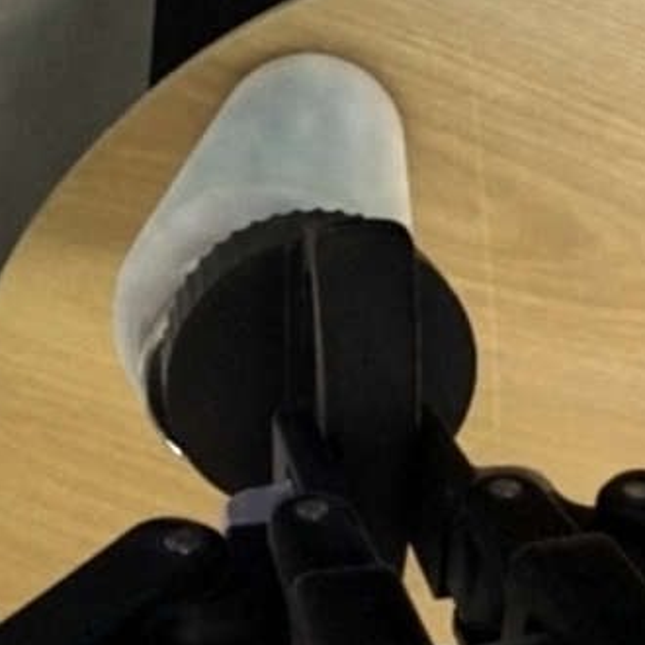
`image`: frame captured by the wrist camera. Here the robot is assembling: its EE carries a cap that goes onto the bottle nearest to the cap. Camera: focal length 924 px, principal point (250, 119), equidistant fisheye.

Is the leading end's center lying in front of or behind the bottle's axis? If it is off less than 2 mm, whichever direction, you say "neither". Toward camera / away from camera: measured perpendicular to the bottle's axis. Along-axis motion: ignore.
In front

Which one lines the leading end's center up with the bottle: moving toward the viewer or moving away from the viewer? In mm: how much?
24 mm away

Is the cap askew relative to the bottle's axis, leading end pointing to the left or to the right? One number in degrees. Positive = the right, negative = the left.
-12

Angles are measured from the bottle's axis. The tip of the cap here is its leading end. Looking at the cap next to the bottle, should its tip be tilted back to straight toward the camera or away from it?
Its tip should be tilted back toward the camera.

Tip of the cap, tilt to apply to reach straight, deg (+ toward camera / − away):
7°
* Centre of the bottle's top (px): (247, 397)
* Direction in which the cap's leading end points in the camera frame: [-0.10, -0.17, 0.98]
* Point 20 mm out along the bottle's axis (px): (235, 441)
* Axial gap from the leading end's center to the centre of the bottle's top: 11 mm
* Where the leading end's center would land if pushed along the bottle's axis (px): (313, 326)
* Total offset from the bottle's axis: 27 mm
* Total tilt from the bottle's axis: 14°
